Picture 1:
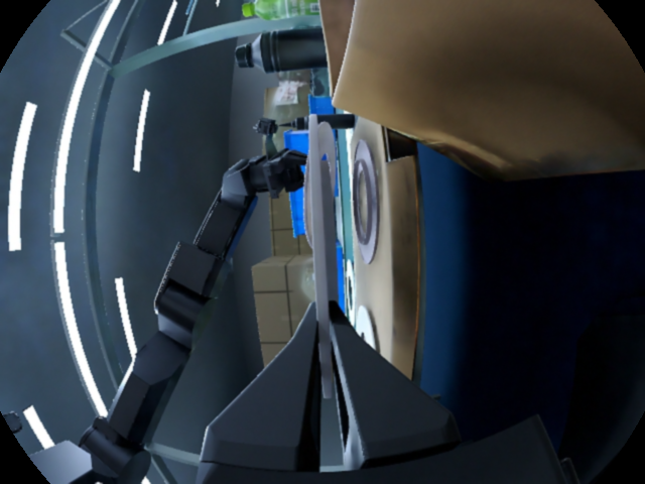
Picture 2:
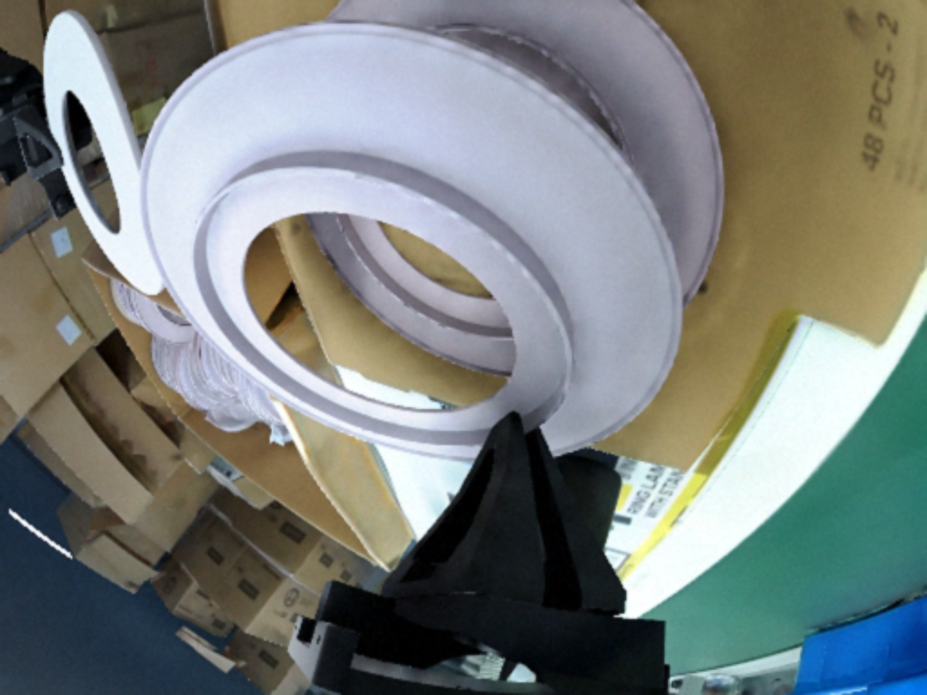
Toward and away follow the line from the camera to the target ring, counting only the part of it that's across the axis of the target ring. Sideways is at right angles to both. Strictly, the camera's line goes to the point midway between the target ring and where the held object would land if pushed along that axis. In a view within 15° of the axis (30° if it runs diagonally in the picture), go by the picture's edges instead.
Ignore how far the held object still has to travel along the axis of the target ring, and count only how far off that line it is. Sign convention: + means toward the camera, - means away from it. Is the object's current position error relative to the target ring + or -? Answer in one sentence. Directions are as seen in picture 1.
The error is +.
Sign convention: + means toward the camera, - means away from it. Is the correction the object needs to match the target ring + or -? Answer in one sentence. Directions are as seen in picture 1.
The correction is -.
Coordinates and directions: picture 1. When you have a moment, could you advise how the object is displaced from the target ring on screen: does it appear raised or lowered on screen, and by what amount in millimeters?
Raised, 27.9 mm
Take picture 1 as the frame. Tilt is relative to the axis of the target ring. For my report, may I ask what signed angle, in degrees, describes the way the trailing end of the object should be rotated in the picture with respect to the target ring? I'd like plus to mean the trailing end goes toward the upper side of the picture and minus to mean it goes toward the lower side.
-8°
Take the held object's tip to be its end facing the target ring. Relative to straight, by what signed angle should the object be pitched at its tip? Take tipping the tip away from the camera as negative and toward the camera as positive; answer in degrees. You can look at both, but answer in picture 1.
-13°
